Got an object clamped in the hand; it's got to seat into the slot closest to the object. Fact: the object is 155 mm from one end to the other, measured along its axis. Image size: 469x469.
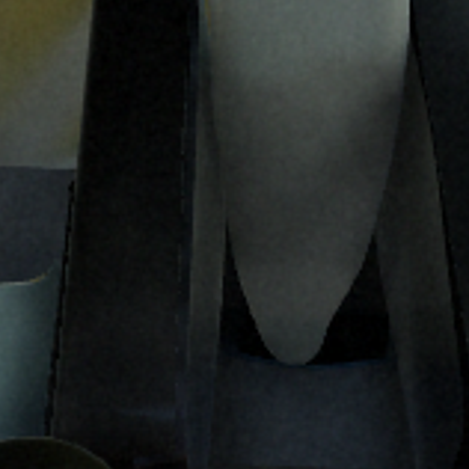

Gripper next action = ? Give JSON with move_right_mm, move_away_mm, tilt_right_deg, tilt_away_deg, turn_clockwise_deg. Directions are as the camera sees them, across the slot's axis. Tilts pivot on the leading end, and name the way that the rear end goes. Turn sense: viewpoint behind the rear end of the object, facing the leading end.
{"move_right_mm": 1.6, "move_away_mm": 1.6, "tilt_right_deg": 0, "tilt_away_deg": -2, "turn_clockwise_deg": 0}
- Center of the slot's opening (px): (314, 338)
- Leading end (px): (292, 348)
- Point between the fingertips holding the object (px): (295, 28)
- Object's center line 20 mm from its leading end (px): (301, 153)
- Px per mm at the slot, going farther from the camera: 11.5
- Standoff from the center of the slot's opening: 1 mm
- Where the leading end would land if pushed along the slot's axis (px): (291, 354)
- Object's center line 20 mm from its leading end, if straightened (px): (302, 160)
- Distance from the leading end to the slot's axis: 2 mm
